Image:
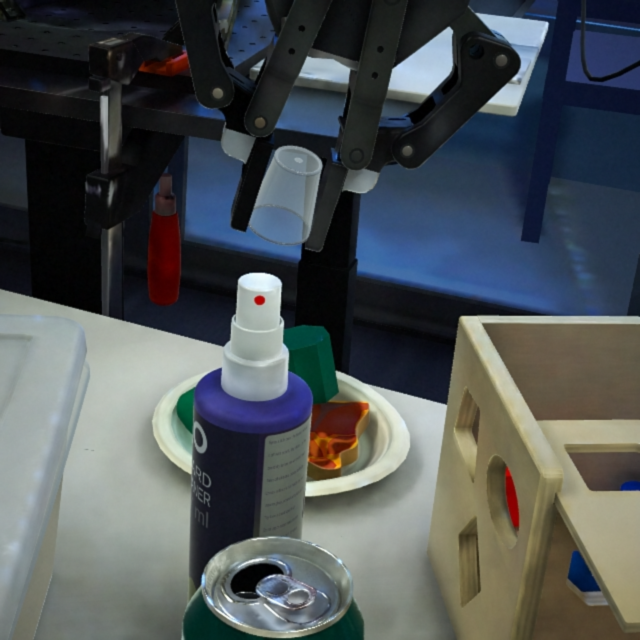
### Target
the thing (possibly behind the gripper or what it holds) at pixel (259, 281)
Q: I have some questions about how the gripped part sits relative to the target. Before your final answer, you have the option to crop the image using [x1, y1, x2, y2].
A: [160, 100, 390, 330]
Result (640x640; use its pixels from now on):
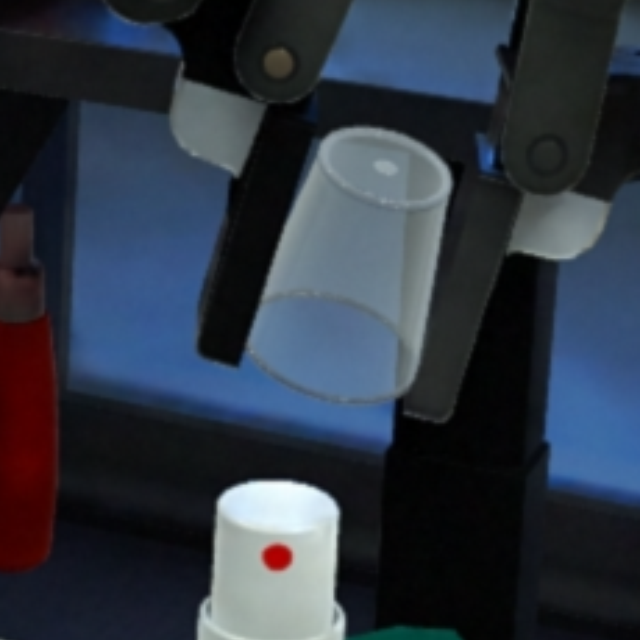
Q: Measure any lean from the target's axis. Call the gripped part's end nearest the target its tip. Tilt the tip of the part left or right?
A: Right
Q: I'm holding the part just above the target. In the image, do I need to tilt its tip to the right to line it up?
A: Yes
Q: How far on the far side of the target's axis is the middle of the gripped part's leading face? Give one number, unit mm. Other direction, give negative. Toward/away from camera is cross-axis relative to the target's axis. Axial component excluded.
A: -2.6
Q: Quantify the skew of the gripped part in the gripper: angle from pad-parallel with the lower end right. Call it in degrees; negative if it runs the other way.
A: 2
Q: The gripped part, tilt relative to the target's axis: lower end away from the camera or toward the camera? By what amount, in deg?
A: Away, 13°
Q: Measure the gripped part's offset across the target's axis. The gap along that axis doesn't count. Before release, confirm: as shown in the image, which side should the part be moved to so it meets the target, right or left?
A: Left
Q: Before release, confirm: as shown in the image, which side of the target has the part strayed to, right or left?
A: Right
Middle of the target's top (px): (278, 503)
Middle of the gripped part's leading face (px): (328, 349)
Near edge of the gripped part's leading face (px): (322, 401)
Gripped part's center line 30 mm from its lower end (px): (383, 174)
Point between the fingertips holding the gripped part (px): (319, 364)
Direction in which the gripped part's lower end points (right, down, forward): [-0.27, 0.75, 0.61]
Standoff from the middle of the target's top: 25.6 mm
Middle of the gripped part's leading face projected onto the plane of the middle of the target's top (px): (318, 513)
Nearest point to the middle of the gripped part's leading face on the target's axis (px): (287, 340)
